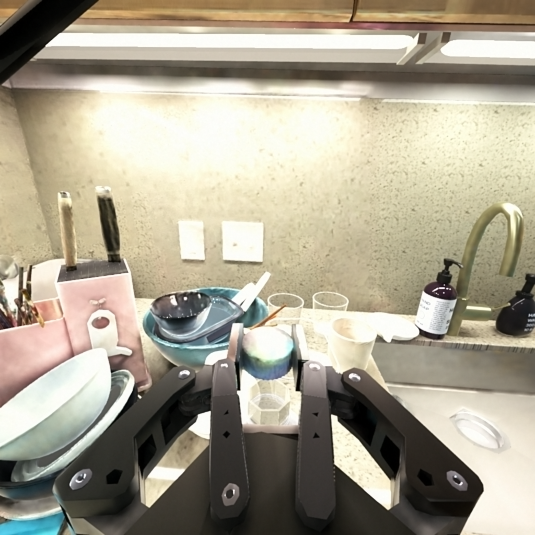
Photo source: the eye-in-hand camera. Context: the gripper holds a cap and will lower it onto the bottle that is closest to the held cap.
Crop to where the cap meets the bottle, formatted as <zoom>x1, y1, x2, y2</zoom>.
<zoom>210, 320, 350, 460</zoom>
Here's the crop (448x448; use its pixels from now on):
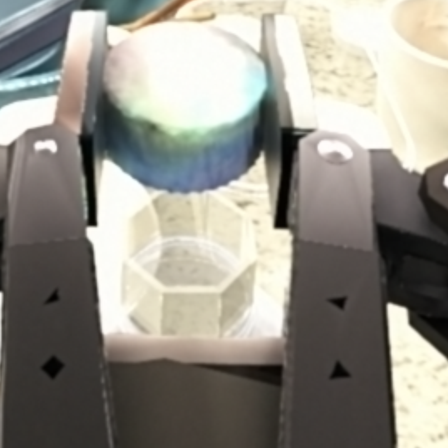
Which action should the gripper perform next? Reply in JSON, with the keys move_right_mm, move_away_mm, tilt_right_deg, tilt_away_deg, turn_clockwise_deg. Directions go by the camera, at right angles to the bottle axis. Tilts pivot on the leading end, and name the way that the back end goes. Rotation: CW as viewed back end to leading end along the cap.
{"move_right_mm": 2.0, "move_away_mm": -9.2, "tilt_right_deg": 0, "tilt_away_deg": 4, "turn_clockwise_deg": 0}
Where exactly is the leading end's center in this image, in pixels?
(183, 129)
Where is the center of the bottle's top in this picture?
(188, 236)
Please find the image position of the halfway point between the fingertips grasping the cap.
(183, 49)
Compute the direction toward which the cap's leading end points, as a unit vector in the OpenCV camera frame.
[-0.04, 0.92, 0.39]
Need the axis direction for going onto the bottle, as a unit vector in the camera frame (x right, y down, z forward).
[-0.04, 0.95, 0.32]
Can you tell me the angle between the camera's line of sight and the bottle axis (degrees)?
45°
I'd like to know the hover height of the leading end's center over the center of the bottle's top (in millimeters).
18.4 mm
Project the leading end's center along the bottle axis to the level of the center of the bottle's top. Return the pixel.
(179, 201)
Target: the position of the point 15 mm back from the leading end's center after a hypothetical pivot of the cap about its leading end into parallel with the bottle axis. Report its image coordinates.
(185, 66)
